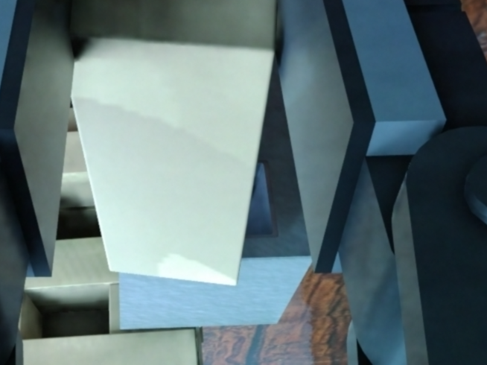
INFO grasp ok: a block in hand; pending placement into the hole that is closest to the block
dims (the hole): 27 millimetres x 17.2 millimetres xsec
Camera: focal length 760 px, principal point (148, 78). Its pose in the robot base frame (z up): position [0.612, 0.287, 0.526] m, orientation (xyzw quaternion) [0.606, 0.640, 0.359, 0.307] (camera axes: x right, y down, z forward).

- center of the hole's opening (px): (207, 199)
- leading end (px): (176, 242)
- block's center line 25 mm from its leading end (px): (175, 184)
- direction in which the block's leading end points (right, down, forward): [0.04, 0.57, 0.82]
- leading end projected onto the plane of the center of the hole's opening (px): (174, 262)
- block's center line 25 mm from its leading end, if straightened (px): (185, 187)

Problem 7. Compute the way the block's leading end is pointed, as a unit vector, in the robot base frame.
[0.99, 0.11, 0.02]

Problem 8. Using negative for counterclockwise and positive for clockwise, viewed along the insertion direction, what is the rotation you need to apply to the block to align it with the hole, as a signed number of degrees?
-10°

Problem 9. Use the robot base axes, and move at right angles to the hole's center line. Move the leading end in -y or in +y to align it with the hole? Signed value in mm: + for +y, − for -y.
8.2

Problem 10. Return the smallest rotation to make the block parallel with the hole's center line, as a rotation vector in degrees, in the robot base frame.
[0, 1, -4]

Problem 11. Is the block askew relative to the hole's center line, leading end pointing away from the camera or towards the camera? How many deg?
0 deg

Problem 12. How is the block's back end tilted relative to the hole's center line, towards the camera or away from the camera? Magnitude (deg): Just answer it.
0 deg

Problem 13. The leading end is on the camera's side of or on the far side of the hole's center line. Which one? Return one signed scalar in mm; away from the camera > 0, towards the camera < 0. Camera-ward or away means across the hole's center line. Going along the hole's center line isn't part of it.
-15.5

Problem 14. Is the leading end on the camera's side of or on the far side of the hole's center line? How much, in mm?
15.5 mm to the camera's side

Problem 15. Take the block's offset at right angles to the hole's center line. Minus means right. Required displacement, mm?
-4.6 mm

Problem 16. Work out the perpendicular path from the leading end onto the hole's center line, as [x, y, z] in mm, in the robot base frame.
[-0.4, 8.2, -14.0]

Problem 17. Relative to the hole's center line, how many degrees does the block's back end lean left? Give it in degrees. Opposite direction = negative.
4

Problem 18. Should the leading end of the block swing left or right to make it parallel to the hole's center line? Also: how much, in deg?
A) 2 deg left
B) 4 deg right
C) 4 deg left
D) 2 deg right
C

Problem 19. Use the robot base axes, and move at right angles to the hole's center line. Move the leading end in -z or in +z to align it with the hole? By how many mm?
14.0 mm -z
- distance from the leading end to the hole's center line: 16.2 mm
